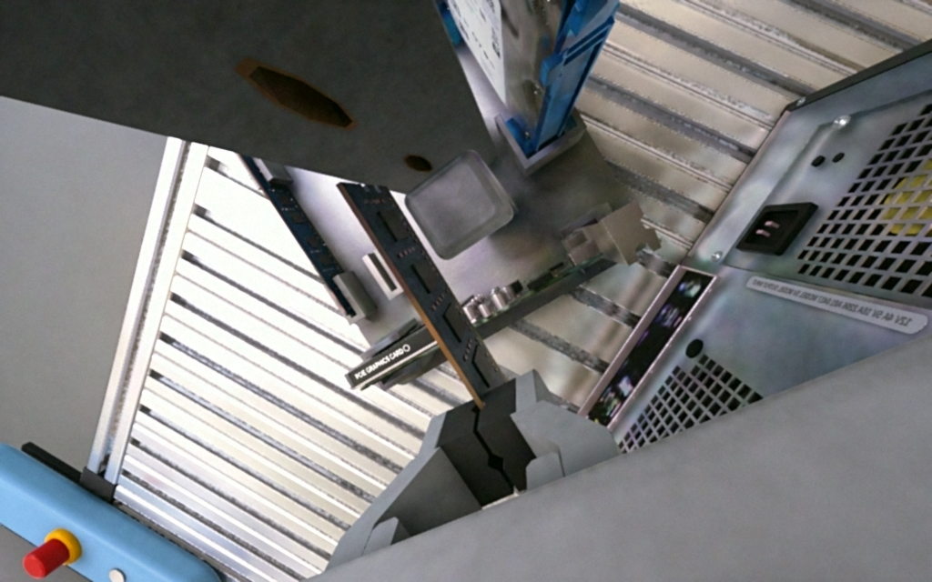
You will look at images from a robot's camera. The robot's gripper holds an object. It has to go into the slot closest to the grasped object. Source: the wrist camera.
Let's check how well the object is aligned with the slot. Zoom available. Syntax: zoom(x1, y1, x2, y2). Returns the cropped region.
zoom(170, 40, 620, 490)
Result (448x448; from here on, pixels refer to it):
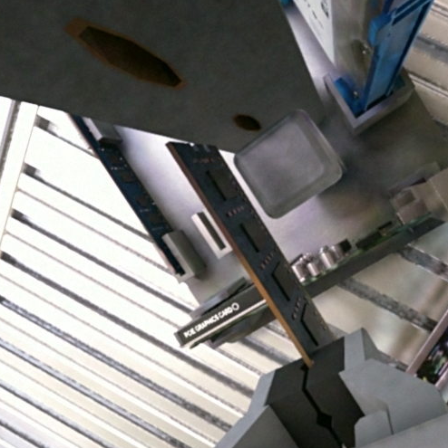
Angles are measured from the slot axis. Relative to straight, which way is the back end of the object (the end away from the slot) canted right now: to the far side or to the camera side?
Far side
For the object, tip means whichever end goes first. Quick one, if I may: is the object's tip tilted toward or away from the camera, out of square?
Toward
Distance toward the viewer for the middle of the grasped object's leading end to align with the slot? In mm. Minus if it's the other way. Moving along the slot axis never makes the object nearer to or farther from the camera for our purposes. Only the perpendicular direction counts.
14.2
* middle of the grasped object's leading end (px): [194, 145]
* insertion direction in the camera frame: [-0.53, -0.84, -0.07]
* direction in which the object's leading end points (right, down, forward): [-0.52, -0.84, -0.15]
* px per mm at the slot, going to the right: 4.7
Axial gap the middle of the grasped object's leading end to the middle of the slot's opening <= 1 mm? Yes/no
no
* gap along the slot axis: 15.7 mm
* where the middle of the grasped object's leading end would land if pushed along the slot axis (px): [159, 91]
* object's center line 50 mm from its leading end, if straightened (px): [298, 307]
